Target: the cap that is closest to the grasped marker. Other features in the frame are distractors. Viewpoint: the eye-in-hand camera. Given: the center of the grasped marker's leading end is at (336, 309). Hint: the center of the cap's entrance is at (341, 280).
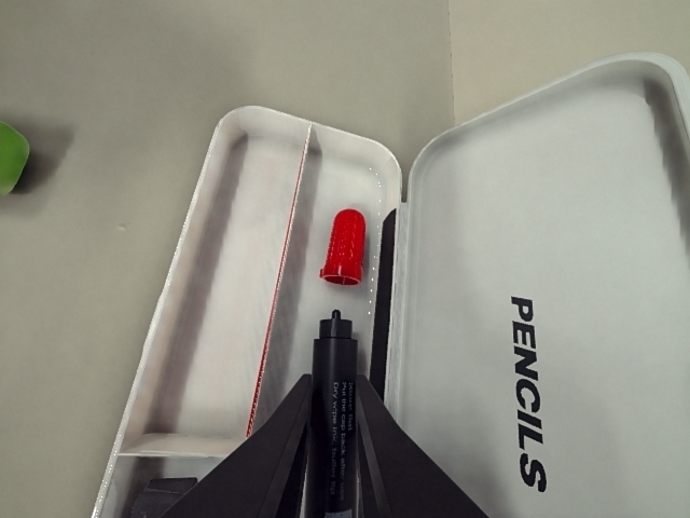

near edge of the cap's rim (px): (342, 276)

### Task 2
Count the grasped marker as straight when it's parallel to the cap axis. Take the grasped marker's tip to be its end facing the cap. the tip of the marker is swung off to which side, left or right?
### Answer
left

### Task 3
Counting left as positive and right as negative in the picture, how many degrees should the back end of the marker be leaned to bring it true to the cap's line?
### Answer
6.4°

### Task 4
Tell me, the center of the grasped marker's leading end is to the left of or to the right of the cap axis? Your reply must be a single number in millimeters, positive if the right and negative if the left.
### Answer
-0.4
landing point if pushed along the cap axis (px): (340, 279)
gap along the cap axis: 13.0 mm

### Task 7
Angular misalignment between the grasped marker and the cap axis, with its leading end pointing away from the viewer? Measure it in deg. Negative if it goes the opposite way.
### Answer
+2.2
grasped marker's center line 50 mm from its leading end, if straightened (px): (317, 444)
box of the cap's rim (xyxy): [324, 275, 358, 284]
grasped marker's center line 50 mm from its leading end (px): (332, 447)
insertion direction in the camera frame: [0.13, -0.94, 0.30]
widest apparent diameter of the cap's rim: 34 px
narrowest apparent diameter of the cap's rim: 8 px
